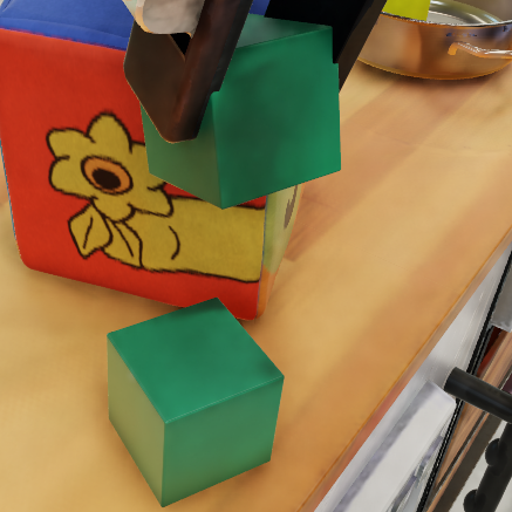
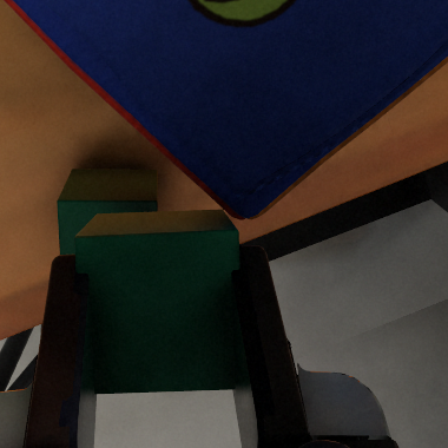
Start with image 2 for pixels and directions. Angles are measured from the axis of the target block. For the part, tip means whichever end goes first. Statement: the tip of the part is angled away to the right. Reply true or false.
true
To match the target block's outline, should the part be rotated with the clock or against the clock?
with
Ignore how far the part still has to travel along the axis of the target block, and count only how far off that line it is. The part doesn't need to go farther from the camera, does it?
Yes, it does.
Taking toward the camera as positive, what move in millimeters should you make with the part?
-13 mm
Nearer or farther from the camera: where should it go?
farther
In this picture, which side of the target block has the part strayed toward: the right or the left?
It has strayed toward the right.
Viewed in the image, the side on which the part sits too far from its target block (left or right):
Right
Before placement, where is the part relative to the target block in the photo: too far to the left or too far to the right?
It's too far to the right.
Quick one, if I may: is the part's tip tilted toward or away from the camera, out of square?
Away
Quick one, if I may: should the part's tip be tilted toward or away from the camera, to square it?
Toward
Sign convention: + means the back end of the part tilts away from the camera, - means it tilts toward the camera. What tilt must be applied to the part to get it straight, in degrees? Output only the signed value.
+15
